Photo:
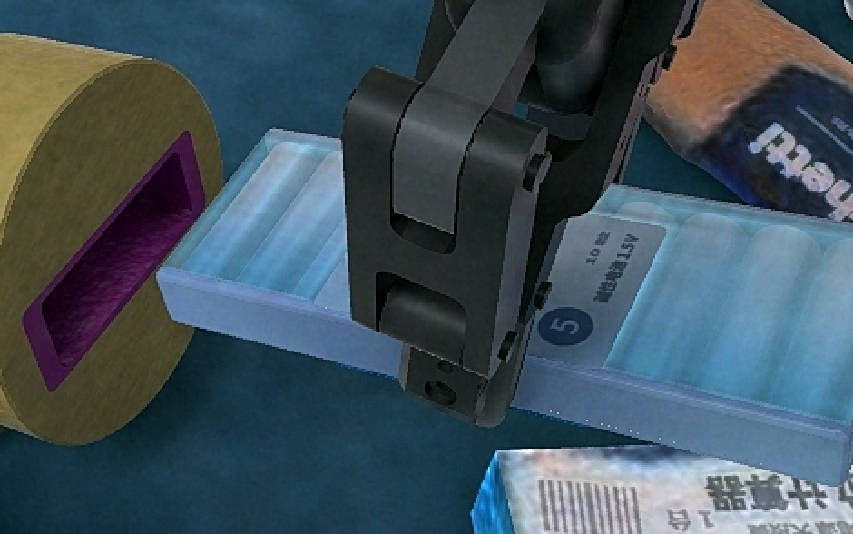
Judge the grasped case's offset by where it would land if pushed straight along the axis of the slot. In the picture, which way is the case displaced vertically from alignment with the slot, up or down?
Up
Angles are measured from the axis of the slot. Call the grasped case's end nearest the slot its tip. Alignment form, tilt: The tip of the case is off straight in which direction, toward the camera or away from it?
The tip is off straight by 3° away from the camera.
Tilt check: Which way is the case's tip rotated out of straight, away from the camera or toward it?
The tip is rotated 3° away from the camera.
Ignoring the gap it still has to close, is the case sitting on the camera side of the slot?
No
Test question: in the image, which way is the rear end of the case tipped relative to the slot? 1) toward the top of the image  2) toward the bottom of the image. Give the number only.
1
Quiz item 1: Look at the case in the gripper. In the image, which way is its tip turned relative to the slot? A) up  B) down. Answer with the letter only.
B
